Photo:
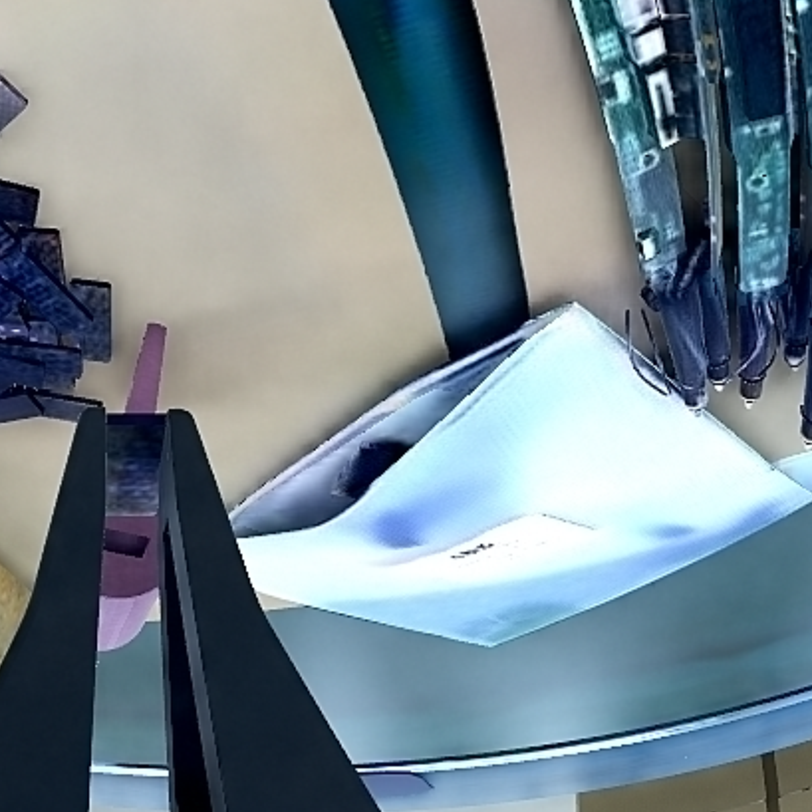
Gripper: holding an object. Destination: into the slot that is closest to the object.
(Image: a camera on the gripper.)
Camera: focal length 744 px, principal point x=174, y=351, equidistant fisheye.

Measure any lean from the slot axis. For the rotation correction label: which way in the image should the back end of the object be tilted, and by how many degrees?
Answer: Right, 6.4°

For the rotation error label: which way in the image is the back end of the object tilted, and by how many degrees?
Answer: Left, 6.4°

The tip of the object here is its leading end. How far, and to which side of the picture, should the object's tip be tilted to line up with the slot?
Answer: 6.4° to the left

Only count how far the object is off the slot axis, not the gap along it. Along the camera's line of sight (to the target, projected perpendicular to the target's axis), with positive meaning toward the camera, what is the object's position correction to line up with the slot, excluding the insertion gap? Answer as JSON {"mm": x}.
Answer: {"mm": -5}

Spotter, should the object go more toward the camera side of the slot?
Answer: No

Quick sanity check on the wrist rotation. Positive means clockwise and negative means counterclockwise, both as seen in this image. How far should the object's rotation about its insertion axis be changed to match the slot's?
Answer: 11.6°
